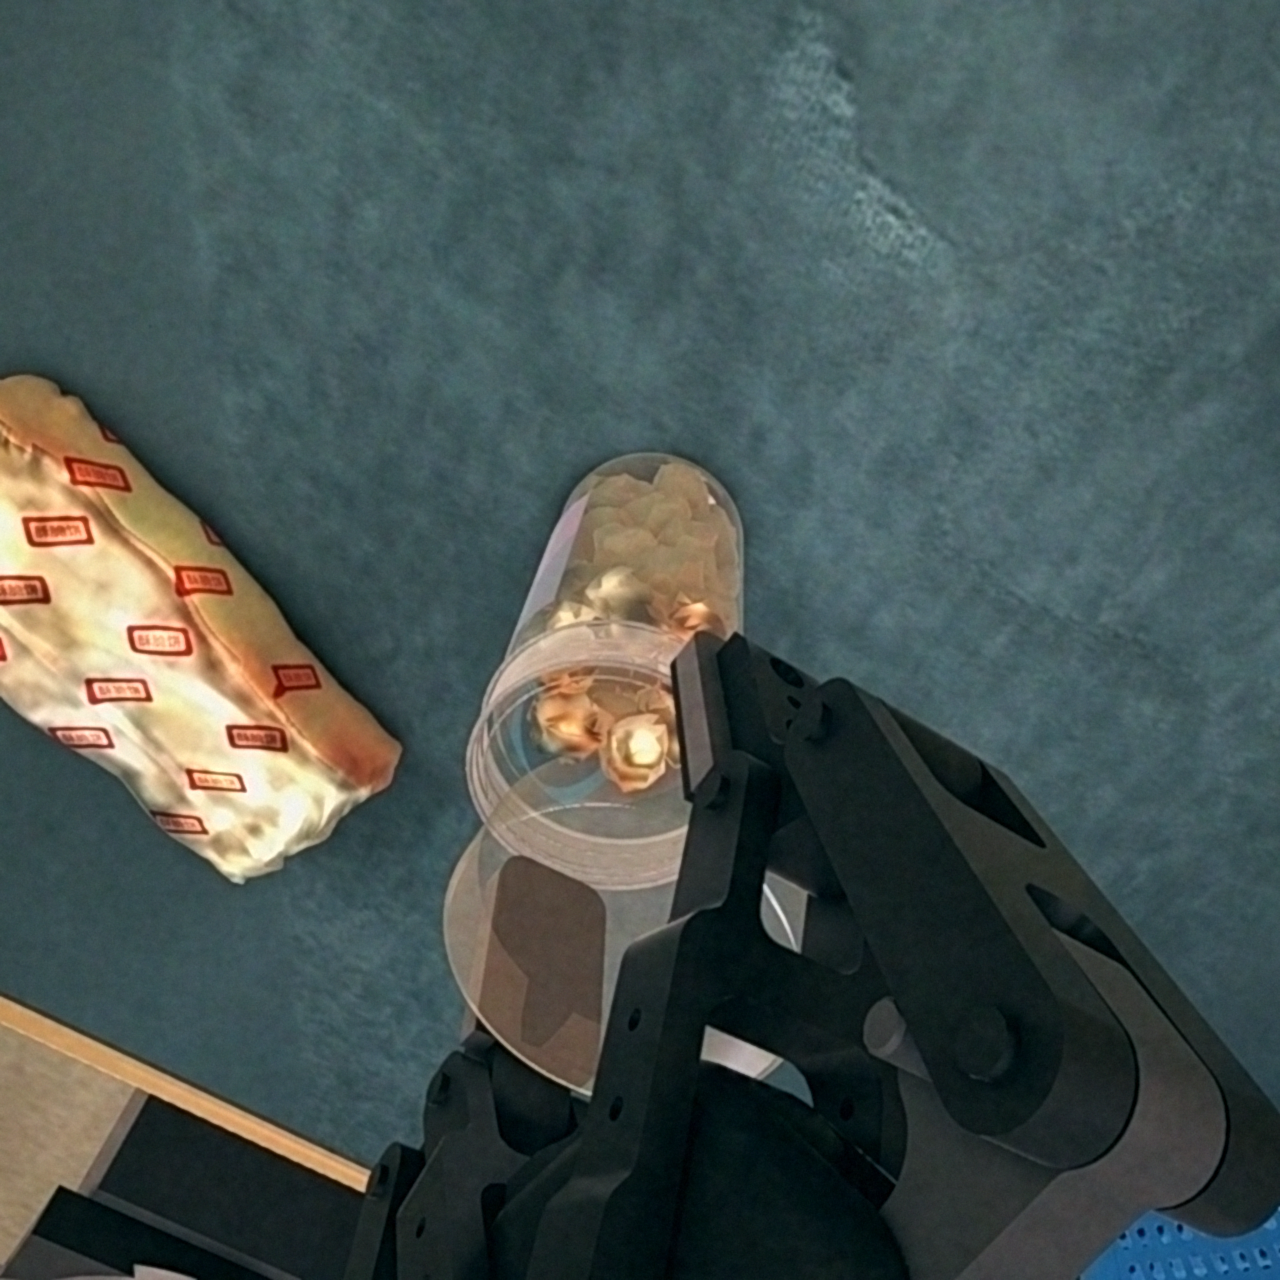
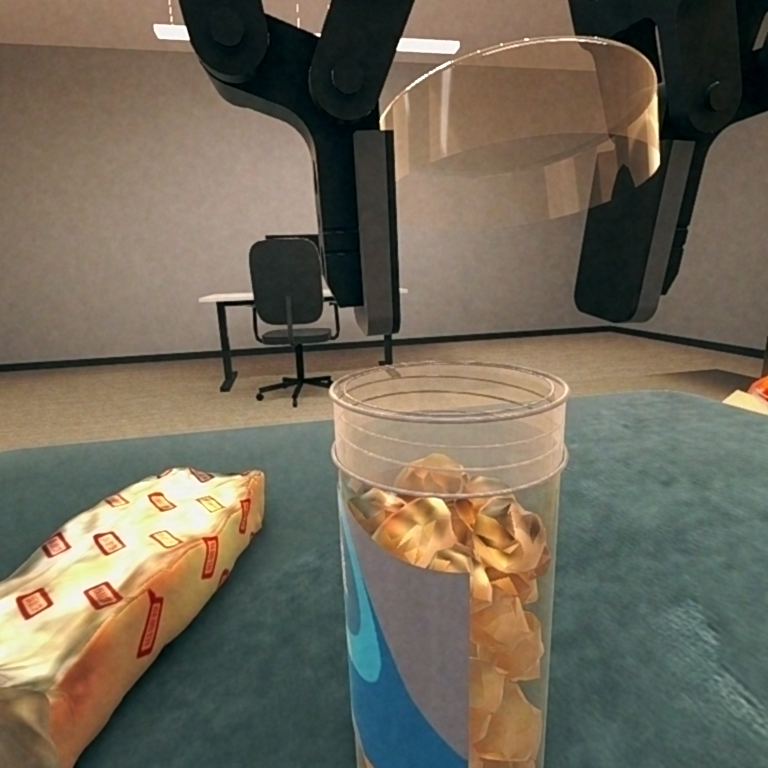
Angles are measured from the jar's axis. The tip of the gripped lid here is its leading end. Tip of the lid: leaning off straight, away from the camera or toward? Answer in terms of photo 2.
Toward
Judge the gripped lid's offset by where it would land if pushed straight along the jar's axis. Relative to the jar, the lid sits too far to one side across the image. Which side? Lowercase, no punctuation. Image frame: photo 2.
right
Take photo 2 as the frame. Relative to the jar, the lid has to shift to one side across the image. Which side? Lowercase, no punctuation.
left
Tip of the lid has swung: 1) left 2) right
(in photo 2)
2
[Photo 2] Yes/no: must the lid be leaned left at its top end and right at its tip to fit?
no
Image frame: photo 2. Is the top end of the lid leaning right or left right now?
Left
